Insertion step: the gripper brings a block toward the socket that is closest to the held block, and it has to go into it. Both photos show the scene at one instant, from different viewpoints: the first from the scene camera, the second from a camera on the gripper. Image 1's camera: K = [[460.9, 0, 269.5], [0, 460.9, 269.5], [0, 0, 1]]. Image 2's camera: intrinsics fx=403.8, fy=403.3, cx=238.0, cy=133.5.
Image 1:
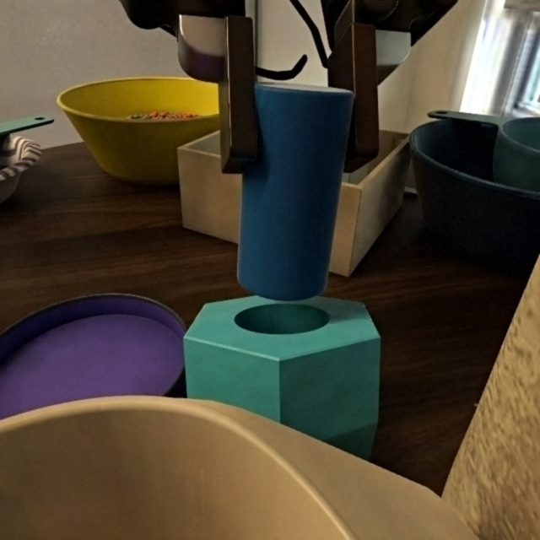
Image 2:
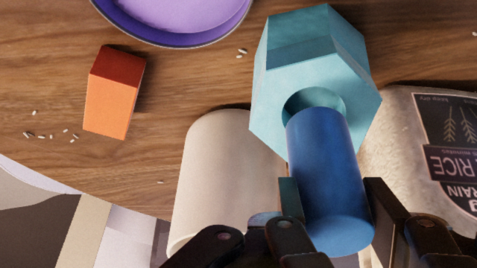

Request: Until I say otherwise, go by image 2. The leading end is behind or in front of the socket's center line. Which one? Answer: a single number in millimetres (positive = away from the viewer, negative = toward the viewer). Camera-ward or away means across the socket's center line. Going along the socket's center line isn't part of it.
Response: 0
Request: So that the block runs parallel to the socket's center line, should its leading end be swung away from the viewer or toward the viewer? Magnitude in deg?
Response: away, 14°
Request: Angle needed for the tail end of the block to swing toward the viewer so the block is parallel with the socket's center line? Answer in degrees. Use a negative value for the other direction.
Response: 14
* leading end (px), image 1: [281, 280]
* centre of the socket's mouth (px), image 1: [282, 317]
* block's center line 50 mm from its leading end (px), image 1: [297, 122]
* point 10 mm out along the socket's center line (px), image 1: [281, 288]
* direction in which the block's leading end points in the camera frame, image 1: [-0.08, 0.90, 0.42]
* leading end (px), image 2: [315, 128]
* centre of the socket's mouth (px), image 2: [313, 115]
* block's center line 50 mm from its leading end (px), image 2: [331, 217]
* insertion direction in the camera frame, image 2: [0.07, -0.52, 0.85]
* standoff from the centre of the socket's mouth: 13 mm
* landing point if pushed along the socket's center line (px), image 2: [313, 115]
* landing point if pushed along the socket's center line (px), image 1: [282, 317]
